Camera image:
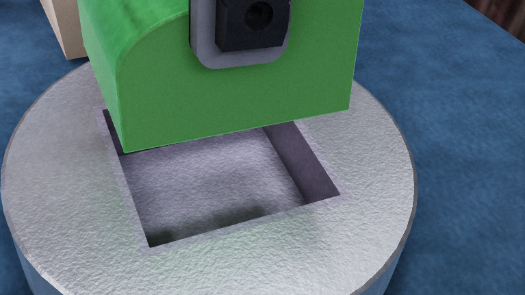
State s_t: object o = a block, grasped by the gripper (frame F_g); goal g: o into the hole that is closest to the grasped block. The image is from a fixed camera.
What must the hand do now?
Swing the block's upper end 2 degrees to the right and 9 degrees nearer to the camera, pivoting on its leading end. Move the block 4 mm to the right and 3 mm further from the camera. Then slide it straight in.

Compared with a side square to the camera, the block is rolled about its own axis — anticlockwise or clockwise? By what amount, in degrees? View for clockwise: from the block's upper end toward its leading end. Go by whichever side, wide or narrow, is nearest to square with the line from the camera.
Anticlockwise, 18 degrees
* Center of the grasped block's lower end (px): (207, 76)
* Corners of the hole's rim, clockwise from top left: (101, 110), (265, 77), (341, 194), (149, 248)
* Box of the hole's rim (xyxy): [101, 77, 341, 248]
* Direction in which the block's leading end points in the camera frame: [-0.04, 0.81, 0.58]
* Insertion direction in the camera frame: [-0.08, 0.71, 0.70]
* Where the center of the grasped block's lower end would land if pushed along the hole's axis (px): (205, 155)
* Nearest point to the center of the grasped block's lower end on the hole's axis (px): (218, 70)
